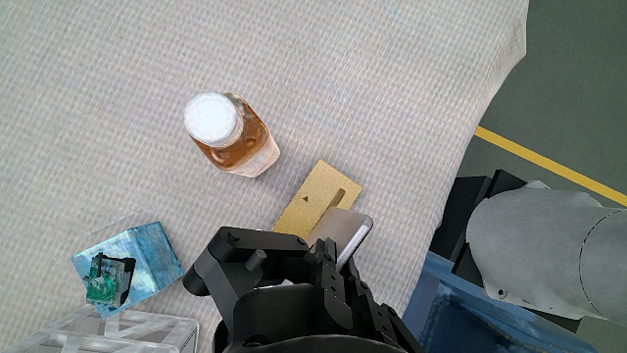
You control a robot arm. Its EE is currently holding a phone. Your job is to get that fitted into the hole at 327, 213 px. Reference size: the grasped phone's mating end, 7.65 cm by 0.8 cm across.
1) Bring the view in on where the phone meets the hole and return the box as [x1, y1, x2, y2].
[200, 140, 390, 330]
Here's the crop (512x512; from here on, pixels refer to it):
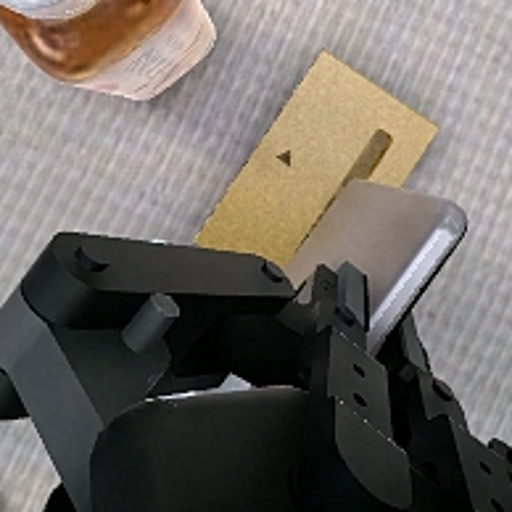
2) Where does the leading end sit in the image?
(309, 246)
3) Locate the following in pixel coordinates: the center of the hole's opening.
(344, 197)
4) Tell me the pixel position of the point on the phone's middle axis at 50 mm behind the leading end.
(320, 263)
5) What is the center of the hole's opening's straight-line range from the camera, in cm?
35.5 cm
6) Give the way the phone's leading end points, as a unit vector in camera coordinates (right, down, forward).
[-0.08, 0.08, 0.99]
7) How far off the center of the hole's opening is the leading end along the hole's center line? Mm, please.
Can't tell exactly from nearly end-on: probably 1 to 38 mm. A side view would help.
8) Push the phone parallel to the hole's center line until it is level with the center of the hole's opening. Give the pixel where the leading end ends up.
(306, 236)
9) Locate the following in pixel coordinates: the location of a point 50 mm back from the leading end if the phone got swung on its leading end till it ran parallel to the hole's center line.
(317, 268)
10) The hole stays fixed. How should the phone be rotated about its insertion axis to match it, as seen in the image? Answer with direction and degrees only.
counterclockwise 4 degrees
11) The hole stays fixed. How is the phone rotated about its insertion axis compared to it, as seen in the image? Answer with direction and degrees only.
clockwise 4 degrees
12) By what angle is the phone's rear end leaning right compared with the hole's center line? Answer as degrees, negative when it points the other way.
1
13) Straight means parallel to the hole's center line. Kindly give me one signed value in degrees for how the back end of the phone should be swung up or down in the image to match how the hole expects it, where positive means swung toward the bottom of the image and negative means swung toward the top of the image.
+3°
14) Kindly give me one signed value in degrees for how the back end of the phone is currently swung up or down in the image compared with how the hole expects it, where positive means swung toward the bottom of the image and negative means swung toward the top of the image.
-3°
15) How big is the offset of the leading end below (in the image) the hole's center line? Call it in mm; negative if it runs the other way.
20
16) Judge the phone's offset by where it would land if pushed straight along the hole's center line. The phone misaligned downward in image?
Yes
